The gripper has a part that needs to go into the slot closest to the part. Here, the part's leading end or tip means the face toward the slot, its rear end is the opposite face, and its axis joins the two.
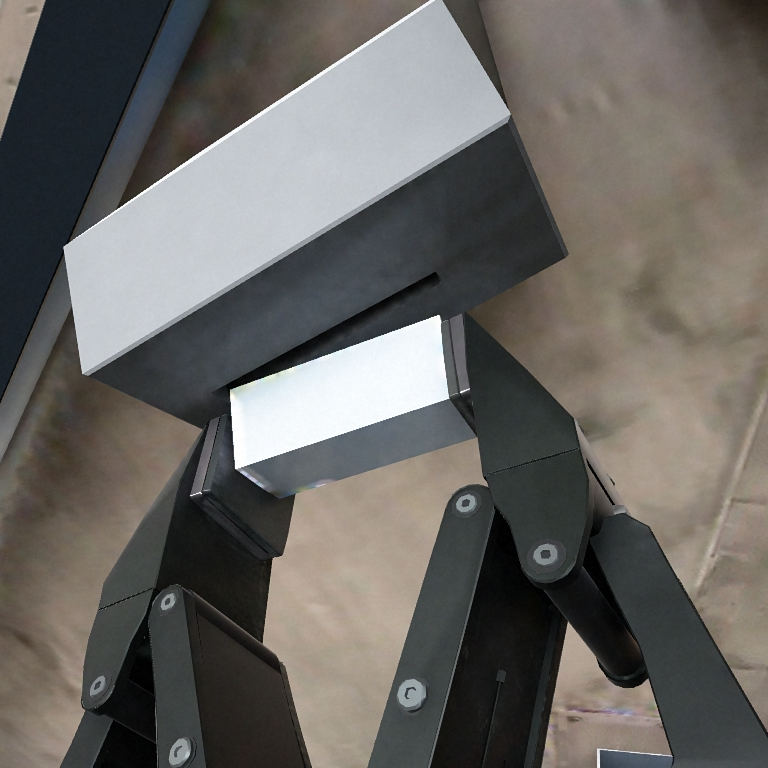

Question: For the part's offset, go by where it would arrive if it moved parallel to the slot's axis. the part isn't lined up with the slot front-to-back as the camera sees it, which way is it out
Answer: forward, toward the camera

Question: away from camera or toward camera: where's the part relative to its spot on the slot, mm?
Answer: toward camera, 1.5 mm

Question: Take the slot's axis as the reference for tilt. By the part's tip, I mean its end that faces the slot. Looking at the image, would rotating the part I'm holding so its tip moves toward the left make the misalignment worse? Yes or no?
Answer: No

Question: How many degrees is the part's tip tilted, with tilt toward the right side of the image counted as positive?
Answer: 11°

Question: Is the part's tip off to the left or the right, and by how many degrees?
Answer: The right, 11°

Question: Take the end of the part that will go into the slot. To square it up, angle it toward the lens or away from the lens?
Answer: Toward the lens
